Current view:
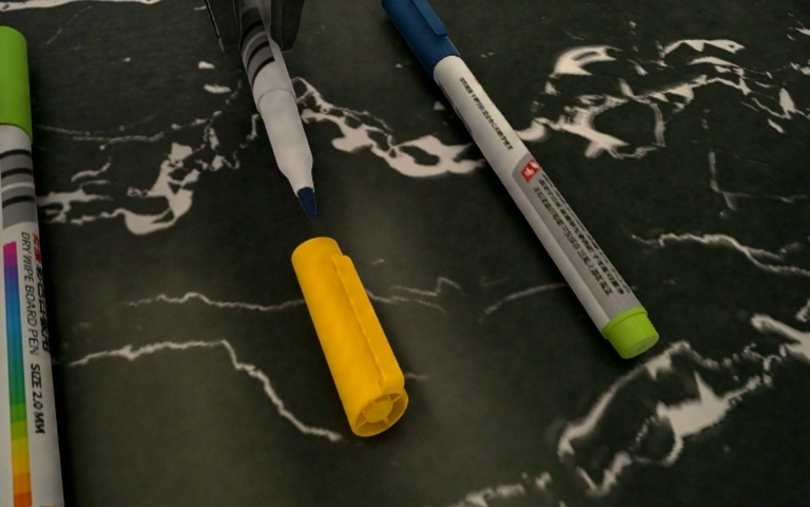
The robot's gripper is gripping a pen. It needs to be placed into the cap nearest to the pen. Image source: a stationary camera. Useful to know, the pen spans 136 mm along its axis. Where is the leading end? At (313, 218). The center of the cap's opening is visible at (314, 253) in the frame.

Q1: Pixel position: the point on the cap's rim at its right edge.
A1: (334, 245)
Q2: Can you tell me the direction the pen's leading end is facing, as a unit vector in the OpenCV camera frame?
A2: [0.32, 0.79, -0.52]
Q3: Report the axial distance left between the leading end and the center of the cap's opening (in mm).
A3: 2.3 mm
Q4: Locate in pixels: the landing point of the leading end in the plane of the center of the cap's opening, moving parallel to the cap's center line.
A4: (316, 226)
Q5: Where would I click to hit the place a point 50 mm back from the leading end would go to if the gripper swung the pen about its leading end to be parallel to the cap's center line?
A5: (254, 78)
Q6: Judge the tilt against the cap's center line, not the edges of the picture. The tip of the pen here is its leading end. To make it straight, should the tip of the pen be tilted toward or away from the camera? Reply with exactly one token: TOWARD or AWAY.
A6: TOWARD
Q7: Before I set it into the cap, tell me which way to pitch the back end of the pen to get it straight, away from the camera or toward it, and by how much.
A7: Away from the camera by 2°
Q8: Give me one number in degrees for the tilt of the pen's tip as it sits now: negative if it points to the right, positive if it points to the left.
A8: +4°
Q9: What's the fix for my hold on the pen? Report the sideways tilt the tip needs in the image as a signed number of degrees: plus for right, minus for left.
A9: 4°
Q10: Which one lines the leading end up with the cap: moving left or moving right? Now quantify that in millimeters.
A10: Left, 2.6 mm
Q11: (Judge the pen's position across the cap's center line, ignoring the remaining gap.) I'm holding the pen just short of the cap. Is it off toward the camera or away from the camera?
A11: It's off toward the camera.
